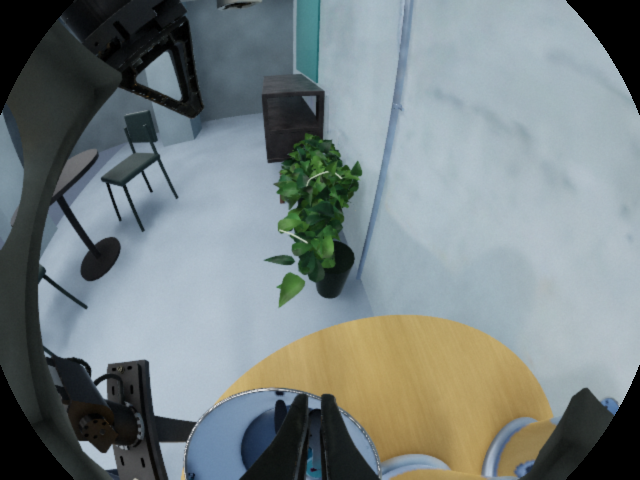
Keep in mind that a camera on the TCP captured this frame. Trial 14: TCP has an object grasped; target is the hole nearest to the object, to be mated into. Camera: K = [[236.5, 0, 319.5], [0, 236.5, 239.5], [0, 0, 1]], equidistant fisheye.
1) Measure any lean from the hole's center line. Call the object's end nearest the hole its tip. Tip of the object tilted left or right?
Right
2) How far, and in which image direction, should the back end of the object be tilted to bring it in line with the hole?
5° to the right
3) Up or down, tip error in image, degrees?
Down 4°
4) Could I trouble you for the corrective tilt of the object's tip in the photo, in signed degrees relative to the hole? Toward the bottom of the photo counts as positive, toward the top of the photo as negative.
-4°
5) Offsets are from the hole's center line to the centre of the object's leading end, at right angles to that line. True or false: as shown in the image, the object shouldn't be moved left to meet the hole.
False
